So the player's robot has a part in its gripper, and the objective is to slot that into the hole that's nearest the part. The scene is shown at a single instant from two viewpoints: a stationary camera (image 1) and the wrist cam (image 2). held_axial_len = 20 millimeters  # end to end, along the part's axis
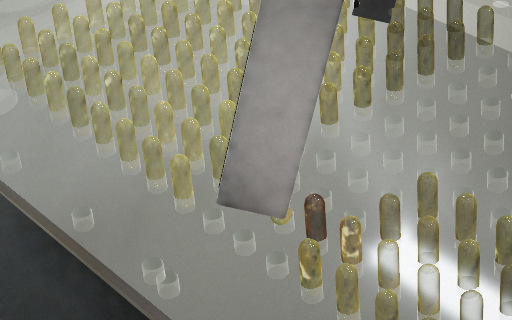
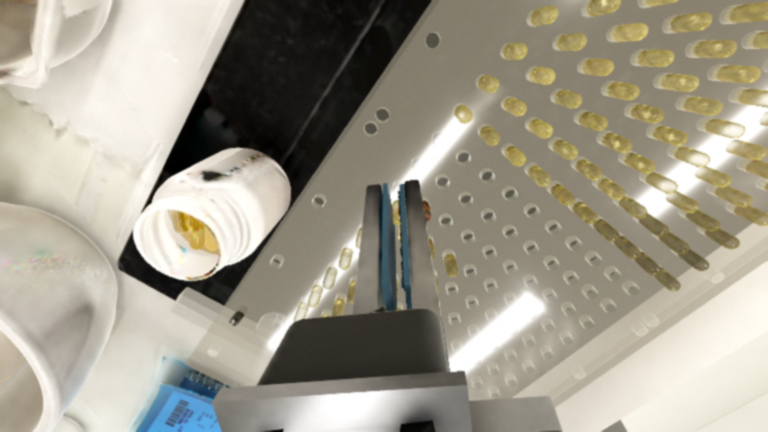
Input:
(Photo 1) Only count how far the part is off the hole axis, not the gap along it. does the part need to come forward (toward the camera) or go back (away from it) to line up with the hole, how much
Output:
back, 0.9 mm
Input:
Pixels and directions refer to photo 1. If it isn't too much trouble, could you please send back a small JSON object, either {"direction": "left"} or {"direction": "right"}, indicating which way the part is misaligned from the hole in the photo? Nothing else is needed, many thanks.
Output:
{"direction": "right"}
